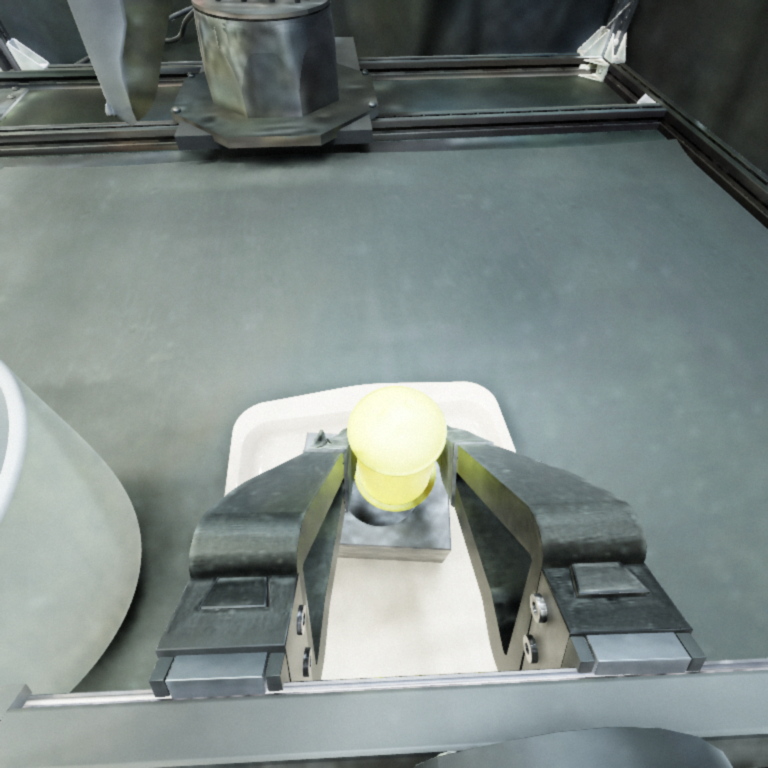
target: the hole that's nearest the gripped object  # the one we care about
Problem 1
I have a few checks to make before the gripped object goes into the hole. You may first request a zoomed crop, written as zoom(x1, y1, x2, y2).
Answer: zoom(300, 410, 480, 590)
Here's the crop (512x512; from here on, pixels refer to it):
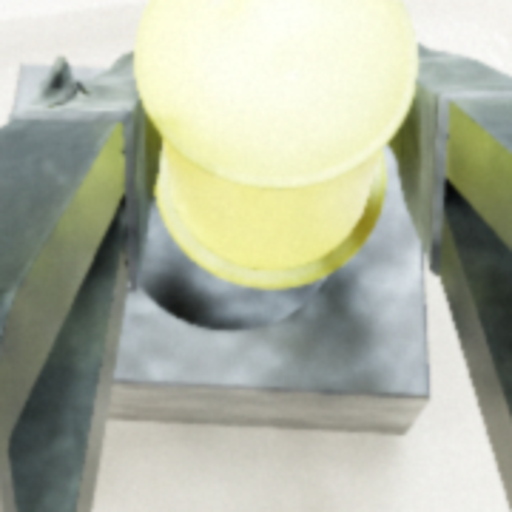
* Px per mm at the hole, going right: 6.3
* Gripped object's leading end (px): (269, 172)
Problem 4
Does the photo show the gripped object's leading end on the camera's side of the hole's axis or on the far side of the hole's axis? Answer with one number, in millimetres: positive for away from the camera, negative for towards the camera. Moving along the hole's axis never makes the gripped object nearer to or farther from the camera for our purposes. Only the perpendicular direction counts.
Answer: 2
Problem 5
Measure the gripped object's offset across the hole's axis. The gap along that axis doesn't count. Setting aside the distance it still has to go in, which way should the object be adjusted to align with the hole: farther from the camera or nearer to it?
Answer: Nearer
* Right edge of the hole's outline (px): (341, 224)
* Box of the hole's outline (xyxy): [119, 114, 341, 330]
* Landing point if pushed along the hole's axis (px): (266, 207)
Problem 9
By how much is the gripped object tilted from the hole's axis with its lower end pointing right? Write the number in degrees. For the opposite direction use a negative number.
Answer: 1
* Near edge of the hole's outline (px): (221, 330)
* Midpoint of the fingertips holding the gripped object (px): (269, 59)
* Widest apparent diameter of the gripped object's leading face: 232 px
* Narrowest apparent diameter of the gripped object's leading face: 221 px
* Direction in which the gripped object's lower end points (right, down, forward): [0.00, 0.53, 0.85]
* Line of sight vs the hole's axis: 20°
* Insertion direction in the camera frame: [-0.02, 0.57, 0.82]
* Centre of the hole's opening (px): (230, 216)
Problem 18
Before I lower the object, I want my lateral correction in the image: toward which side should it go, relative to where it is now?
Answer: The left.
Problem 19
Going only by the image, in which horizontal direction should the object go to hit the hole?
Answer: Leftward
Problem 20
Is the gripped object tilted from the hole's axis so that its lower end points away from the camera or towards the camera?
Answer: Away
